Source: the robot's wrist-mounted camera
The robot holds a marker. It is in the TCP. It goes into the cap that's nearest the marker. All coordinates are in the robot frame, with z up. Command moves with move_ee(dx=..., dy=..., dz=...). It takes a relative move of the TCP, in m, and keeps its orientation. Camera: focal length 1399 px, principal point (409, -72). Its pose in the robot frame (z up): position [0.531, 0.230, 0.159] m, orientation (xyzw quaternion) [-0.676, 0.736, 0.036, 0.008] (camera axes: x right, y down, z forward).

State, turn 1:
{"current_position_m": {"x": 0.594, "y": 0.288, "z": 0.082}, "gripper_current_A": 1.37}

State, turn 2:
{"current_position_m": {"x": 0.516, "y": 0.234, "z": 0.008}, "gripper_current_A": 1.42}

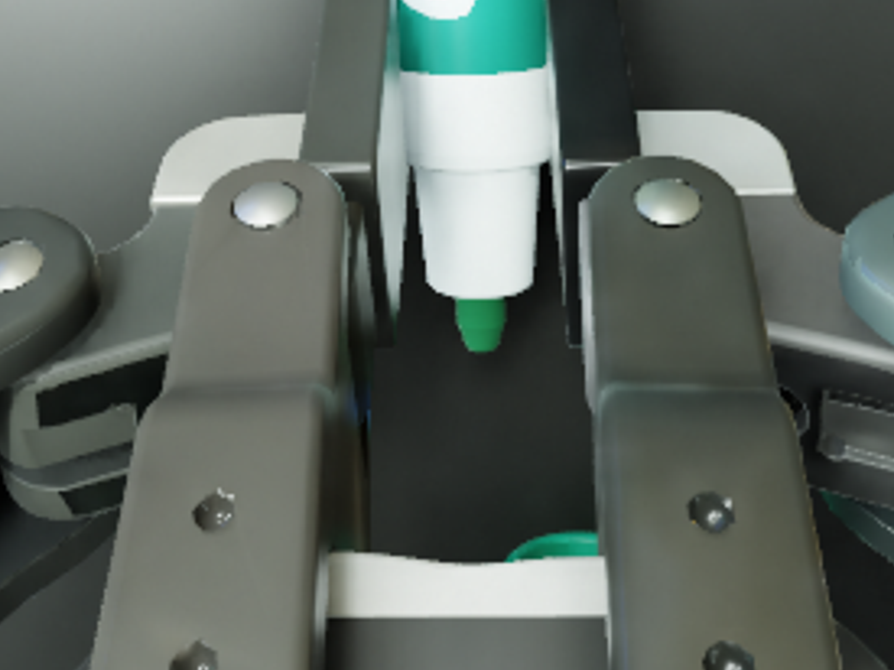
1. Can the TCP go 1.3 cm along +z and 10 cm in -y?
move_ee(dx=0.000, dy=-0.100, dz=0.013)
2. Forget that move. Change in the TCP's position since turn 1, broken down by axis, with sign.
{"x": -0.078, "y": -0.054, "z": -0.074}
